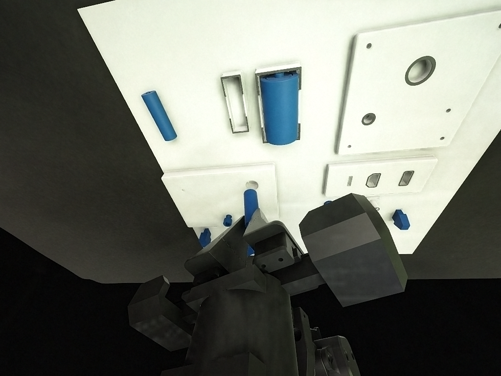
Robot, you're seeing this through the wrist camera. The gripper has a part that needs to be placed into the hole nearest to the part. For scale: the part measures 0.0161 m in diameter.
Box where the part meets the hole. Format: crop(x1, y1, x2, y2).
crop(210, 150, 310, 250)
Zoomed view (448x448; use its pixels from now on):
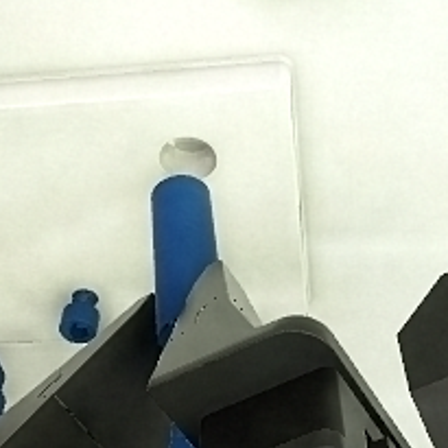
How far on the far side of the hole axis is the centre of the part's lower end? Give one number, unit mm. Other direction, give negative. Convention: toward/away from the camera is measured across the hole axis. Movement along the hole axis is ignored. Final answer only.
-4.6
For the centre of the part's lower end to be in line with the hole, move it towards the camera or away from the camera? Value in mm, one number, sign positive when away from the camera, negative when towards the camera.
+4.6
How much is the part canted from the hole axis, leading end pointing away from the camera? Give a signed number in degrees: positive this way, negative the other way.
+1
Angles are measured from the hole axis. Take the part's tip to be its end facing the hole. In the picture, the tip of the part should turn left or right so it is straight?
right
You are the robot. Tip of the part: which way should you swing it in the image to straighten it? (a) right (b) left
a
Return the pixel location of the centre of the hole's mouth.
[187, 160]
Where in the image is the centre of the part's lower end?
[180, 196]
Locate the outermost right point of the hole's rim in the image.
[216, 163]
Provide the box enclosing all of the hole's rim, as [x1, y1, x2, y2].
[159, 138, 216, 181]
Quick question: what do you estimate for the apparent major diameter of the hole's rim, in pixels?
57 px
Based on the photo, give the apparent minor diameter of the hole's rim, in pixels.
43 px
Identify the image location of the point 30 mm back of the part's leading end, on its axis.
[187, 278]
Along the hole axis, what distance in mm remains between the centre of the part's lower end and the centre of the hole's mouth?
20.8 mm
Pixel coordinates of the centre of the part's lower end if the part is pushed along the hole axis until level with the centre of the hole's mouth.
[185, 147]
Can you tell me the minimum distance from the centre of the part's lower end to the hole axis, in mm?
4.7 mm
